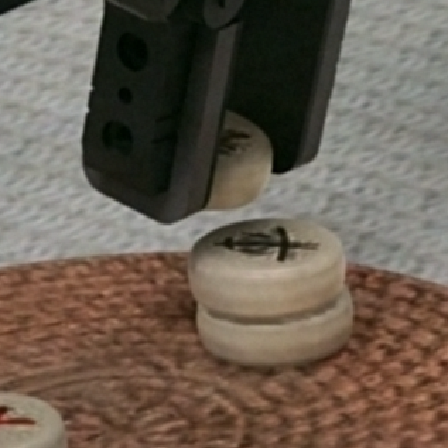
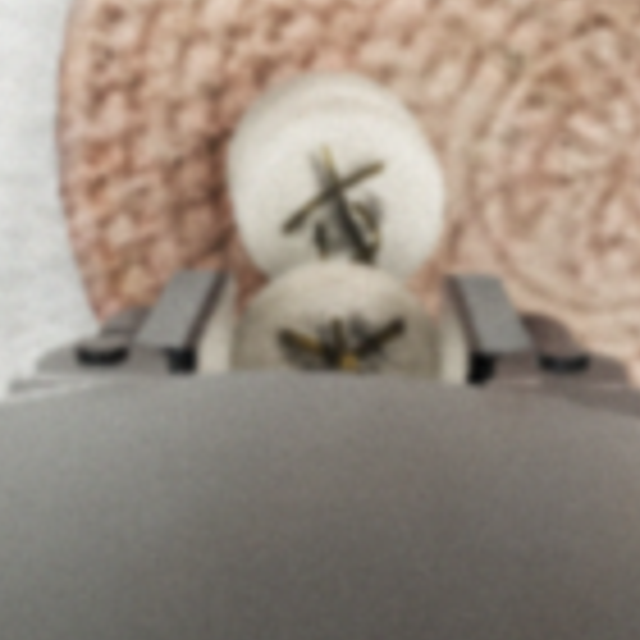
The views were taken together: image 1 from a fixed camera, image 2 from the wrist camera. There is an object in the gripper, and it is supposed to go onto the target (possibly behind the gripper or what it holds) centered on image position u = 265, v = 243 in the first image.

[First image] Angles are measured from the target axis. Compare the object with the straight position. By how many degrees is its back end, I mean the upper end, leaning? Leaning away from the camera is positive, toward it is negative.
-5°
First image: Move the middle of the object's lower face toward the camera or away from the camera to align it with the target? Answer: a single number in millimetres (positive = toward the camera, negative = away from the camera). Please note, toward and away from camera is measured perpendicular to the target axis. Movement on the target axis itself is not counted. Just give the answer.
10
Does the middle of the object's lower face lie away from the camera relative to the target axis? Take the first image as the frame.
yes
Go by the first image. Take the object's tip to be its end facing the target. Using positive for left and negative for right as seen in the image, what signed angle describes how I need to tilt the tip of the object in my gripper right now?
-13°
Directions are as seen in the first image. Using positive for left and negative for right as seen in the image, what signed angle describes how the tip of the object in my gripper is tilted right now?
13°
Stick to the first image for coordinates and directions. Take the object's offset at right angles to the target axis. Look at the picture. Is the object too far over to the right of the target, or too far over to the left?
left
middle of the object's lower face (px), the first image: (189, 178)
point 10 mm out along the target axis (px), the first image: (262, 188)
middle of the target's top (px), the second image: (341, 215)
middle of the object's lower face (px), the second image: (336, 361)
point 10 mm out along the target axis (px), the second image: (346, 250)
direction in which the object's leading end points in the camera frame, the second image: [-0.04, -0.29, 0.96]
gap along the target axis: 8 mm
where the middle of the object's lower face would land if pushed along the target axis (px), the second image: (332, 328)
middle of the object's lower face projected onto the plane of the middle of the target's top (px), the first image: (192, 224)
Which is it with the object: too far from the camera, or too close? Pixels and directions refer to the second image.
Too far from the camera, 16 mm.
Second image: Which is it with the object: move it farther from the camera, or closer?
Move it closer to the camera, 16 mm.
